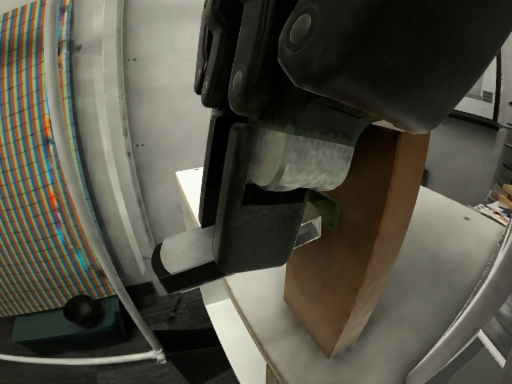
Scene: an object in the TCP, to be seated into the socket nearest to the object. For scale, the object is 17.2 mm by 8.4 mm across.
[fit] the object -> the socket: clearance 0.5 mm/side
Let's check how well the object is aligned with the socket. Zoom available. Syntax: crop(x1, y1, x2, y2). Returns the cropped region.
crop(110, 40, 410, 340)
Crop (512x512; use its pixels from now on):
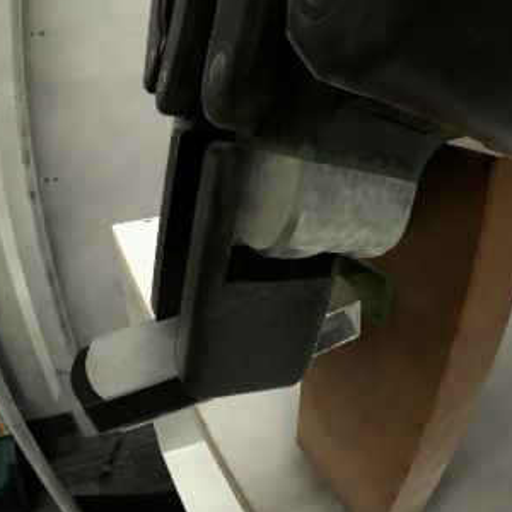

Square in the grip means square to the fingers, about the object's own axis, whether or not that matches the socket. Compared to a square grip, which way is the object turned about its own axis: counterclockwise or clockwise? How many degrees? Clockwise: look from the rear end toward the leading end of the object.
counterclockwise, 0.3°

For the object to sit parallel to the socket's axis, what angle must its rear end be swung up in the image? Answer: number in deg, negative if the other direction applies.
5.8

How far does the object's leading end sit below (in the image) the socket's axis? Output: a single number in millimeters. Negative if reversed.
1.8

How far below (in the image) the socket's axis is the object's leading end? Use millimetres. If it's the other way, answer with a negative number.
1.8

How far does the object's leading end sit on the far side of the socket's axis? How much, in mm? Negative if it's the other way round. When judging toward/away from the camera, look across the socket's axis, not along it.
0.4

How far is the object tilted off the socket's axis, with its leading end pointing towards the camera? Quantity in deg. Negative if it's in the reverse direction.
3.8

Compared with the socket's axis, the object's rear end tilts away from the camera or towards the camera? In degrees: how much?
away, 3.8°

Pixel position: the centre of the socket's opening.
(354, 280)

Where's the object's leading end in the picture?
(348, 291)

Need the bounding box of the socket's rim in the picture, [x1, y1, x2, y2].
[328, 244, 385, 321]

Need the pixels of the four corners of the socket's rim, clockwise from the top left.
(330, 244), (385, 278), (379, 321), (328, 282)

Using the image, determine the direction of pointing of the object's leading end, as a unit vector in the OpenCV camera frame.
[0.90, -0.30, 0.31]

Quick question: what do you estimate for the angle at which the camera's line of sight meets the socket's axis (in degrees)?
54.9°

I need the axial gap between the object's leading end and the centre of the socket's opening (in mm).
1.8 mm

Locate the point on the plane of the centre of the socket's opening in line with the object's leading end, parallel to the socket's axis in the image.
(355, 289)
